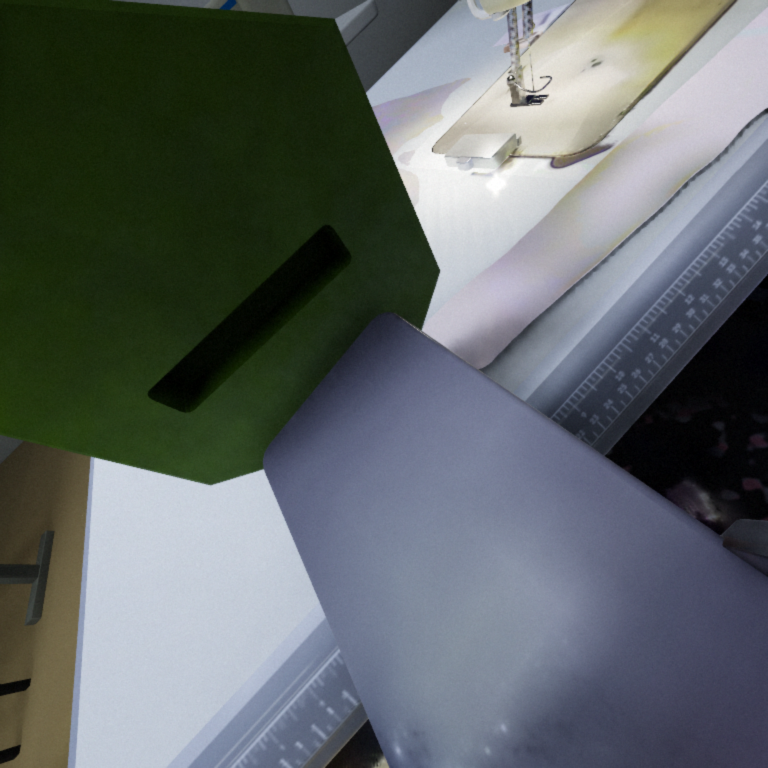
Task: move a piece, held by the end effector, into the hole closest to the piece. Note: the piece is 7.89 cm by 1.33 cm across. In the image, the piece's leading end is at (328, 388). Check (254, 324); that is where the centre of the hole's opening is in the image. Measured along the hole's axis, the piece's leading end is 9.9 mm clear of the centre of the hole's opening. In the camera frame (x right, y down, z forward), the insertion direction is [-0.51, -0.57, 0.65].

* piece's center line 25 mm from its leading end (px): (359, 427)
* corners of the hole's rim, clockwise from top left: (143, 396), (328, 220), (354, 259), (189, 415)
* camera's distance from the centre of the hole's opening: 11.4 cm
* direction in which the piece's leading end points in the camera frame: [-0.55, -0.54, 0.63]
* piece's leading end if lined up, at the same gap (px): (261, 338)
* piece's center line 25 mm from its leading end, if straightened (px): (356, 429)
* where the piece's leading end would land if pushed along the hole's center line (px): (319, 374)

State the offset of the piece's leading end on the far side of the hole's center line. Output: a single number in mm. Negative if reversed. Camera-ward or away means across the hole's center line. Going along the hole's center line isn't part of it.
33.8

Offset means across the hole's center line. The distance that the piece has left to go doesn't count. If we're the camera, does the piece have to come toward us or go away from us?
toward us

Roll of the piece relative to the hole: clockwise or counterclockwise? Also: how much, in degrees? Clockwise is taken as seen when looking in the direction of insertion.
7° counterclockwise

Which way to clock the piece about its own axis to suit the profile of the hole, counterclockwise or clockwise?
clockwise

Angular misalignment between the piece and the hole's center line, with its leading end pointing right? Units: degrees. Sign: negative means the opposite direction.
-3
